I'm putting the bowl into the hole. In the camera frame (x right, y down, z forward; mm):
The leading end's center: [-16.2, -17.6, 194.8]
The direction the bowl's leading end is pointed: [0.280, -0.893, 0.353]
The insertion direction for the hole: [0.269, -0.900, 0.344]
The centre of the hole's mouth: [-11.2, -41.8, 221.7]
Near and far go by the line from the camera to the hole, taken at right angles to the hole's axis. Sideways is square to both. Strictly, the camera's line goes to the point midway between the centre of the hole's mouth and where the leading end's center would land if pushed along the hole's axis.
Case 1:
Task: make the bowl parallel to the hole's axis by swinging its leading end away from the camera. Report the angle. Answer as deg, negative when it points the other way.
0
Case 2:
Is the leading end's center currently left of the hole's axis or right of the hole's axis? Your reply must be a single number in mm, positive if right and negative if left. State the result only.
0.2
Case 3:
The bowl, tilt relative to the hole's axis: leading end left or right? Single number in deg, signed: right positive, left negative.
1
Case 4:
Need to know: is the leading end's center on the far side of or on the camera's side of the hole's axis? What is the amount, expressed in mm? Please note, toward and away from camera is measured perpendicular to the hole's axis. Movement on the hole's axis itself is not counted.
16.9 mm to the camera's side
